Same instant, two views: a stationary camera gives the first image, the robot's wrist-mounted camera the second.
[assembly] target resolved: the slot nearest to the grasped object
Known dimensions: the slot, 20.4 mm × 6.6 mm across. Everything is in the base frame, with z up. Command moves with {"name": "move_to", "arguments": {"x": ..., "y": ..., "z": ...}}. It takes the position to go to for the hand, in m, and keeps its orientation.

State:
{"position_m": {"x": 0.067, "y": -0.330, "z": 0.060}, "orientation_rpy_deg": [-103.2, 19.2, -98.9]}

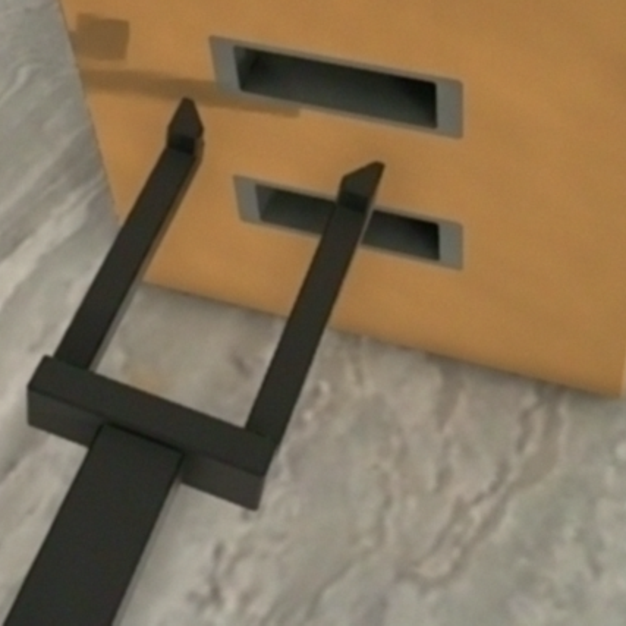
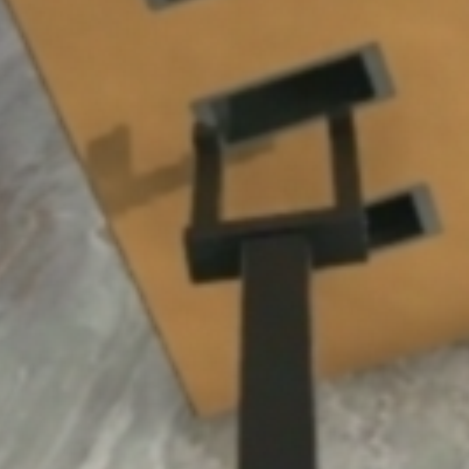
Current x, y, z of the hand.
{"x": 0.067, "y": -0.330, "z": 0.060}
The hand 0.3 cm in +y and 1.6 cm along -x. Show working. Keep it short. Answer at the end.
Now at {"x": 0.067, "y": -0.330, "z": 0.060}
Move by {"x": -0.016, "y": 0.003, "z": 0.000}
x: 0.067 - 0.016 = 0.051
y: -0.330 + 0.003 = -0.327
z: 0.060 + 0.000 = 0.060
Final answer: {"name": "move_to", "arguments": {"x": 0.051, "y": -0.327, "z": 0.060}}
